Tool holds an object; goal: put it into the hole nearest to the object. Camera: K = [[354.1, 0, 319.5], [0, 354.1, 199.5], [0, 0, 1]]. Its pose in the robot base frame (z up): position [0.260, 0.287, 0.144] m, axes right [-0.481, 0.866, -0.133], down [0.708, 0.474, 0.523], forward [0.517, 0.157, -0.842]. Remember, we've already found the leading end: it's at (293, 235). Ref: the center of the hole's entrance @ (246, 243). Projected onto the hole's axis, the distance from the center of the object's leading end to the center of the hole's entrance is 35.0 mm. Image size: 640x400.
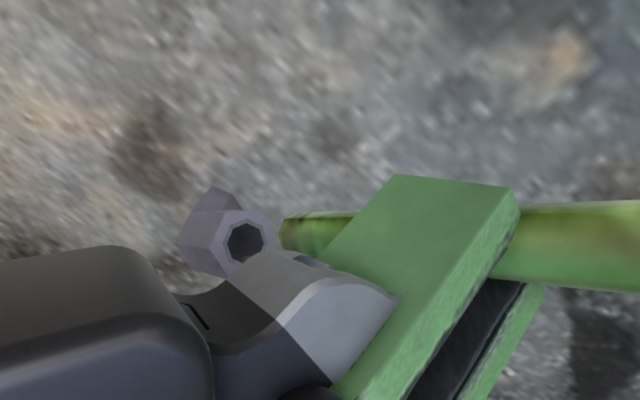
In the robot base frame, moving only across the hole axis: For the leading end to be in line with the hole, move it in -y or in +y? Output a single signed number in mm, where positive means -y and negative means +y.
-5
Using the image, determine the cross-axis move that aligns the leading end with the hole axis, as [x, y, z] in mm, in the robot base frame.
[2.8, 4.7, 0.2]
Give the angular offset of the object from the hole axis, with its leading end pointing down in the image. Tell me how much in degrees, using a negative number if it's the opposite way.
1
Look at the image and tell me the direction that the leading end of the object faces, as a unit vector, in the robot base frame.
[0.74, -0.46, -0.49]
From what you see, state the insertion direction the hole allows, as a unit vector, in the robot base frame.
[0.74, -0.41, -0.54]
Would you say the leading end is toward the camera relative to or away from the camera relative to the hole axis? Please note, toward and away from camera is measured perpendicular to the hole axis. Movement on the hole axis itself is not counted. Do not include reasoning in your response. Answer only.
Toward
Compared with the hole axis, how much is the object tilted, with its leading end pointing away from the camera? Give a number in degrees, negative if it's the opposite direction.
-4
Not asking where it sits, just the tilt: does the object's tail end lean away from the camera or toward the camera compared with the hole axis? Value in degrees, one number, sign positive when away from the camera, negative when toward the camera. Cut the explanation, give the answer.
4
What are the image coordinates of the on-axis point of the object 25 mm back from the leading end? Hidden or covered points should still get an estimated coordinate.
(360, 237)
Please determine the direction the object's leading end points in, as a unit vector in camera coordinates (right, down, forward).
[-0.69, 0.05, 0.72]
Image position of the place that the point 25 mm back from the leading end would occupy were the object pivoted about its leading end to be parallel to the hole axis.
(354, 238)
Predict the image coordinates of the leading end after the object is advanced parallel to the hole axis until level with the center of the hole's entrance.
(237, 232)
